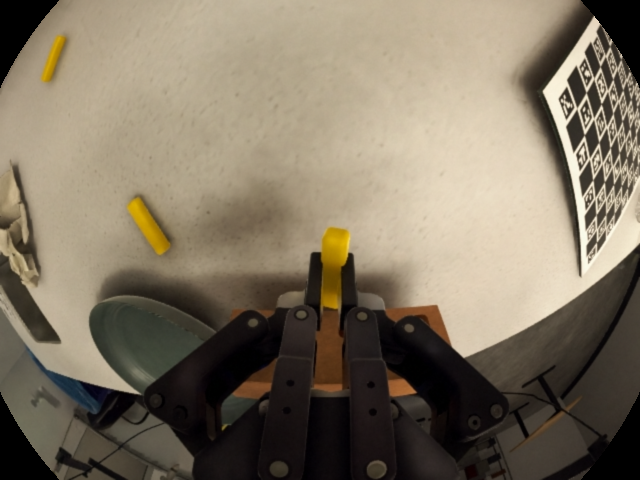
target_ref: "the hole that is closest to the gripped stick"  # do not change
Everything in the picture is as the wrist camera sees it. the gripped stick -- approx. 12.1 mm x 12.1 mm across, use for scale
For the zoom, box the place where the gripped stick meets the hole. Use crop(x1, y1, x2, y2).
crop(280, 230, 400, 350)
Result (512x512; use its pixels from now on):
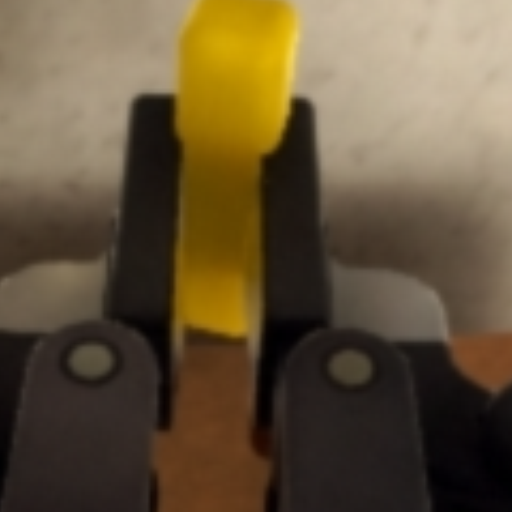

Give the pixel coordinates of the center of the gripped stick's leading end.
x=220, y=306

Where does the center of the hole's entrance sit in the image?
x=294, y=419

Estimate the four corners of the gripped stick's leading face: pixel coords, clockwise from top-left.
x=192, y=268, x=267, y=285, x=248, y=345, x=171, y=327

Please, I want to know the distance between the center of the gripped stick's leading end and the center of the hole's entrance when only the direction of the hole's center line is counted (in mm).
20.4 mm

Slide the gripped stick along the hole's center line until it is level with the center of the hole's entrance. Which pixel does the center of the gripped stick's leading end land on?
x=215, y=382

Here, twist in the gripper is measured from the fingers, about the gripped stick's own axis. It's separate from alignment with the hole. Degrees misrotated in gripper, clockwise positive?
+14°

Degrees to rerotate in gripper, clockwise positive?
-14°

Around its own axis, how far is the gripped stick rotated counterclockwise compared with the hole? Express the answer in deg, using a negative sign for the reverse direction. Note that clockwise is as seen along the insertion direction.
-17

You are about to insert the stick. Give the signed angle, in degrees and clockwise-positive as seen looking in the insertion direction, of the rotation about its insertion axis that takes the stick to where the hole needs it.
-17°

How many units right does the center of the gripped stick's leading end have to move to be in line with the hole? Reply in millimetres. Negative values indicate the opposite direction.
13.0

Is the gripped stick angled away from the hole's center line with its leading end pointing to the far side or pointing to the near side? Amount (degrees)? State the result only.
0 degrees

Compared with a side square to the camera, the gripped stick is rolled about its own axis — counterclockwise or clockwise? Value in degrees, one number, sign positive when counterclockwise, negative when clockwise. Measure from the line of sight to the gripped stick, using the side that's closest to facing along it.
-11

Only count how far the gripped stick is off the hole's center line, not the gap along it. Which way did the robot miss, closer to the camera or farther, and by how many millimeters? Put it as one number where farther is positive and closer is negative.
+5.5 mm
